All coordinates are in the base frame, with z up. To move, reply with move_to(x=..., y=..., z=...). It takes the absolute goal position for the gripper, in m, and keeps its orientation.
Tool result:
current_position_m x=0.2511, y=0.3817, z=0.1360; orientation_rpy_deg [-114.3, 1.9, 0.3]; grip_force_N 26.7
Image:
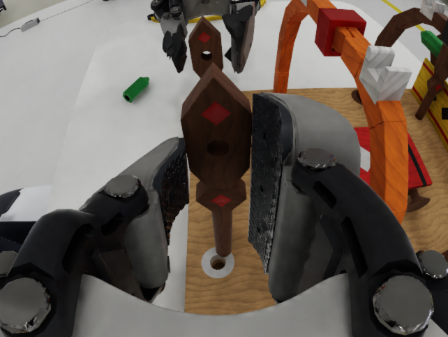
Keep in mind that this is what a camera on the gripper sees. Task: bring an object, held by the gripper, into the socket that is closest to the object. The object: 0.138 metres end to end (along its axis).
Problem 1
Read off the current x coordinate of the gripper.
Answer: 0.2511
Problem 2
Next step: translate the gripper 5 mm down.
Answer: move_to(x=0.2511, y=0.3817, z=0.1310)
